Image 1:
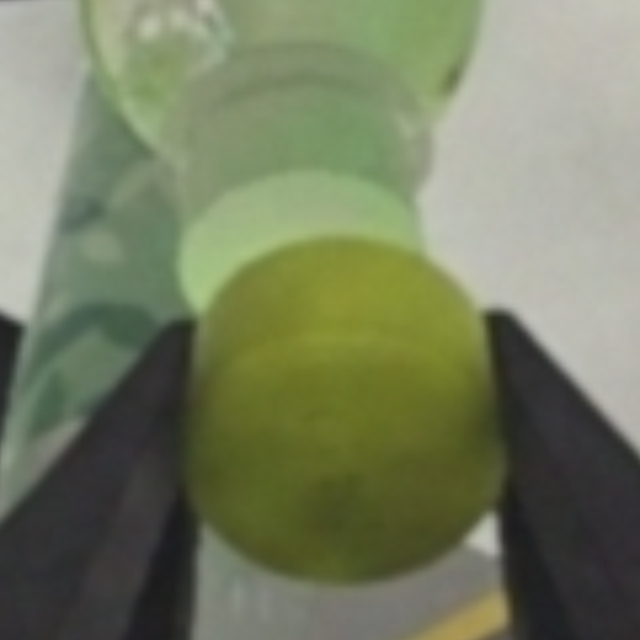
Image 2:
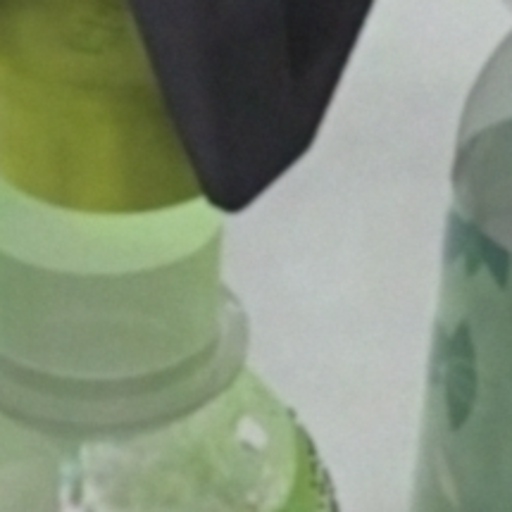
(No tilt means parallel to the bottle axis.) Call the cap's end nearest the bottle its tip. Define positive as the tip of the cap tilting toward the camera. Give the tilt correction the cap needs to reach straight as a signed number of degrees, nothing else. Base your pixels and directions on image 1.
10
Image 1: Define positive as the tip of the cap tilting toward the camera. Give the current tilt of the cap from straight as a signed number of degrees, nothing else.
-10
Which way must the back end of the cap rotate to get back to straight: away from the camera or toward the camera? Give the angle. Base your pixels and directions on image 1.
Away from the camera, 10°
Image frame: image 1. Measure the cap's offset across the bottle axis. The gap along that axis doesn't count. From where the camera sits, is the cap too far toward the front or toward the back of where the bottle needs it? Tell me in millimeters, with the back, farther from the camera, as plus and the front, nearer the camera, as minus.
+7.8 mm
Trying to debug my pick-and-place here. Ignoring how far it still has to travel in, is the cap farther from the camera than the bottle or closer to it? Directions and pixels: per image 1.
Farther
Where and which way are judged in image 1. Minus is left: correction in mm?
-2.9 mm
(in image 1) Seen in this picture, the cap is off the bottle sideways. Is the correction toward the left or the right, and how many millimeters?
Toward the left, 2.9 mm
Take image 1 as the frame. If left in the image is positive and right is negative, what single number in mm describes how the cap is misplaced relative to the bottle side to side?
-2.9 mm
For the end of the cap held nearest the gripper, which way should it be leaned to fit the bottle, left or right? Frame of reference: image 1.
right
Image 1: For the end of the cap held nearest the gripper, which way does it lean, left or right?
left
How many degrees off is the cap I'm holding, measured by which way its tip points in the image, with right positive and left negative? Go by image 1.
4°
